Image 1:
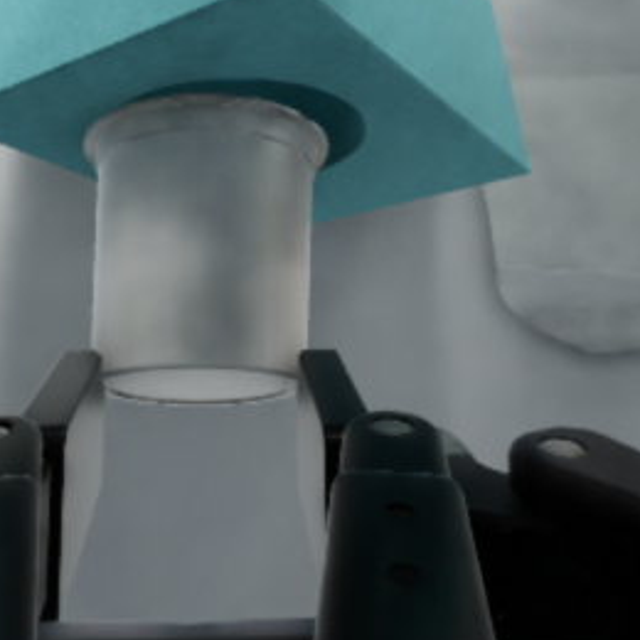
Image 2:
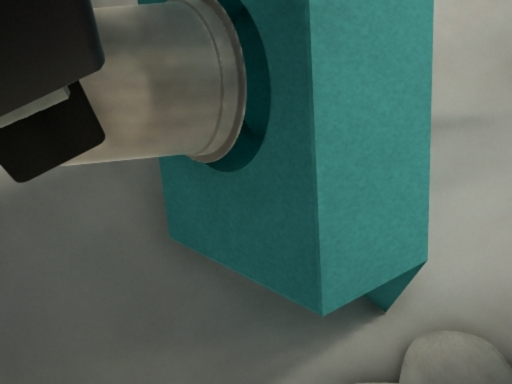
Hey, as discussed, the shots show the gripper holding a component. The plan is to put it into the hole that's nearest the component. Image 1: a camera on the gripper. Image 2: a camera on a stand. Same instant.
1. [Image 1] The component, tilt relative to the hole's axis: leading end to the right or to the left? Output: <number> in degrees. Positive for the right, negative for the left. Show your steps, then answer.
Leading end at (206, 149)
30 mm back along its center line: (201, 303)
If it were straight, that would be at (204, 304)
The difference has a component of 2.8 px to the left
At about 5.41 px/mm, that's 2.8 / 5.41 = 0.5 mm
Its rear end leans asin(0.5 / 30) = 1° that way, so its leading end points to the right
Answer: 1

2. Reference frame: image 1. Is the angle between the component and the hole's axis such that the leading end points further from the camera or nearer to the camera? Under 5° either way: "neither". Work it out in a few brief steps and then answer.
If it were straight, the component would be seen about 68° from end-on
It's seen about 66° from end-on
Its rear end leans 68 - 66 = 2° nearer to the camera, so its leading end points further from the camera
Answer: neither

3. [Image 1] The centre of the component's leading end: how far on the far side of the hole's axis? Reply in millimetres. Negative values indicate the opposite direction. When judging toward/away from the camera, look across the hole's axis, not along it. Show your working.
Image 1: leading end at (206, 149), hole at (235, 138)
Image 2: leading end at (195, 79), hole at (210, 81)
Let g be the gap along the axis, d the offset away from image 1's camera, and s the offset to the right in image 1
s ≈ -5.8 mm
In image 1 it looks 2.2 mm out along the axis: 0.92 g + 0.39 d + 0.01 s = 2.2
In image 2 it looks -1.4 mm across the axis (down is positive): 0.73 d + 0.68 s = -1.4
Solving: g = 1.0 mm, d = 3.5 mm
Answer: 3.5

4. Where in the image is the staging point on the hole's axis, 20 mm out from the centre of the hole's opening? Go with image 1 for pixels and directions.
(235, 237)

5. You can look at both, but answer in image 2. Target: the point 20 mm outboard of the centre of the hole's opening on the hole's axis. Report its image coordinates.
(148, 90)

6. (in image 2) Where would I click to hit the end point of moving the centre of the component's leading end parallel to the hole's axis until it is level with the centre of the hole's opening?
(198, 78)

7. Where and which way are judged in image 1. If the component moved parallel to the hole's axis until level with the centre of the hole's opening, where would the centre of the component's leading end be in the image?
(207, 145)
